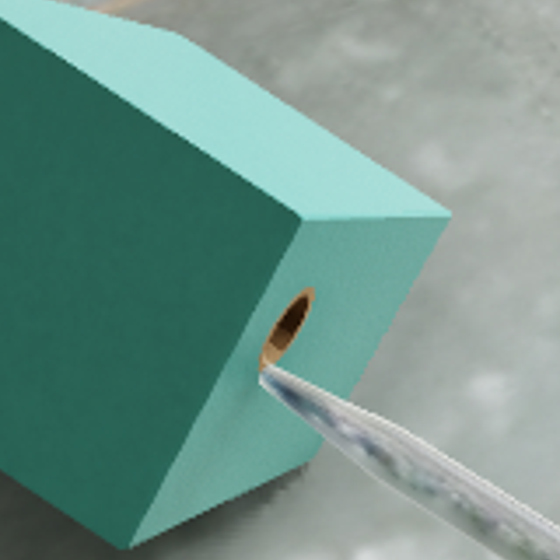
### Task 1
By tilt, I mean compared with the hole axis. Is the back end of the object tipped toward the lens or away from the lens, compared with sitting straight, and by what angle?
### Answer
Toward the lens, 4°
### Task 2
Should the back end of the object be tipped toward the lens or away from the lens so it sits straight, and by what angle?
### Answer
Away from the lens, 4°
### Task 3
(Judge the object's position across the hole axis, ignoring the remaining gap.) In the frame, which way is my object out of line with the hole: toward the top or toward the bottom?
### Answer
bottom
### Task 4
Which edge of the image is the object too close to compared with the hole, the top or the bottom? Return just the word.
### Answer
bottom
